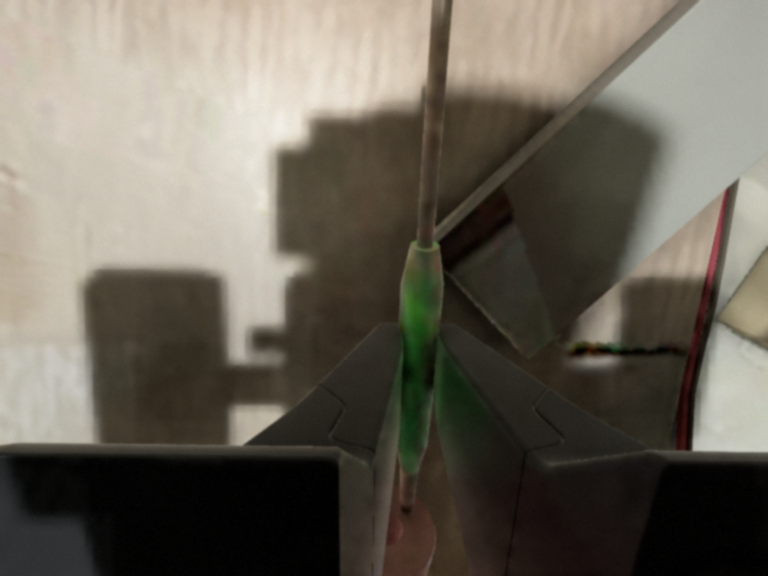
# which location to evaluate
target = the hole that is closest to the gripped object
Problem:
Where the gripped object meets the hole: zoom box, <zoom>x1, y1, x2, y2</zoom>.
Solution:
<zoom>290, 416, 450, 576</zoom>
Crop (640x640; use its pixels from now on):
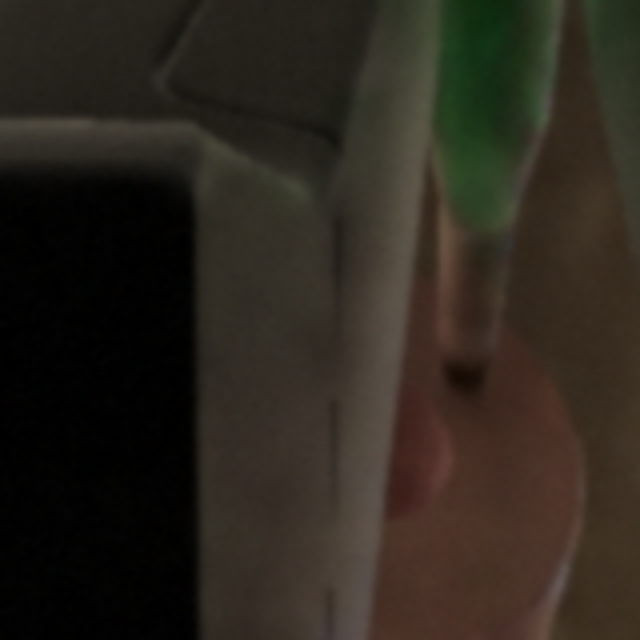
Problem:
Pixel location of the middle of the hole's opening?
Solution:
x=365, y=442
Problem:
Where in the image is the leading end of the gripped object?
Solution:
x=464, y=377
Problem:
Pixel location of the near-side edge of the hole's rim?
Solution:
x=346, y=518
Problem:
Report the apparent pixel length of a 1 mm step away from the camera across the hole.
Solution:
14.6
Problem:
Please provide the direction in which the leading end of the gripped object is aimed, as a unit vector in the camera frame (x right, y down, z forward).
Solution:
[-0.03, 0.87, 0.49]
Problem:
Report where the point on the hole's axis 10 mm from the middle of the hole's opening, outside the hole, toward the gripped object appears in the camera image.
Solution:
x=391, y=327
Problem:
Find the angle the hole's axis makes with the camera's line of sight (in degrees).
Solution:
37.9°
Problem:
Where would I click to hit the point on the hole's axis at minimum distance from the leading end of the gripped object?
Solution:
x=368, y=428
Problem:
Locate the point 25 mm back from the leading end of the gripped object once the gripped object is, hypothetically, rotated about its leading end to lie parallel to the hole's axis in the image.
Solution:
x=541, y=73
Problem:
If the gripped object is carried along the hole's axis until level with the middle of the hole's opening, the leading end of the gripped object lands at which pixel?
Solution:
x=461, y=390
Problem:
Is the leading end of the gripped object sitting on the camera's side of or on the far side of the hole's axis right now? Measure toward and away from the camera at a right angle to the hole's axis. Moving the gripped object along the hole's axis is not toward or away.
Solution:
far side
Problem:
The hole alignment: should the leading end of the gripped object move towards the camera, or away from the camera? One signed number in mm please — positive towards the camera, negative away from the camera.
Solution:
5.4
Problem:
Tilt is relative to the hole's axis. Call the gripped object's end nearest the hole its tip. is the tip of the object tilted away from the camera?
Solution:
yes
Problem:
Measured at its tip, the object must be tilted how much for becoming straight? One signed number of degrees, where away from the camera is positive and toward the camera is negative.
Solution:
-1.8°
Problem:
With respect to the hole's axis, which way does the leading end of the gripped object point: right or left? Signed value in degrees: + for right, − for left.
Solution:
6.8
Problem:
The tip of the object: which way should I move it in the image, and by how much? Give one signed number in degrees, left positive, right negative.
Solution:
6.8°
